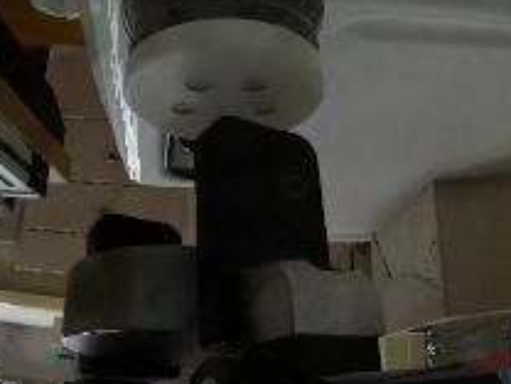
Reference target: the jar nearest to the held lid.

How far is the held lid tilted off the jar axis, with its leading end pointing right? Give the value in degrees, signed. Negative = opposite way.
-1
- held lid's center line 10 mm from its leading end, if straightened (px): x=180, y=333
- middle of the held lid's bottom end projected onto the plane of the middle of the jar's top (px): x=189, y=130
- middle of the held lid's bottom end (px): x=183, y=282
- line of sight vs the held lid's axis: 74°
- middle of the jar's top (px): x=224, y=102
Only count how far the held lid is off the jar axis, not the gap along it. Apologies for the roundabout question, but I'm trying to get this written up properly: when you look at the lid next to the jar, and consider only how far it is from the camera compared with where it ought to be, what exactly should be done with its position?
Move it closer to the camera
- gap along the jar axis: 32 mm
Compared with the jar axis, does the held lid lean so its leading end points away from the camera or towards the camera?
away
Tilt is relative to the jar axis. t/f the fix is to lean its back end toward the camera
false
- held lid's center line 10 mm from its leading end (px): x=181, y=332
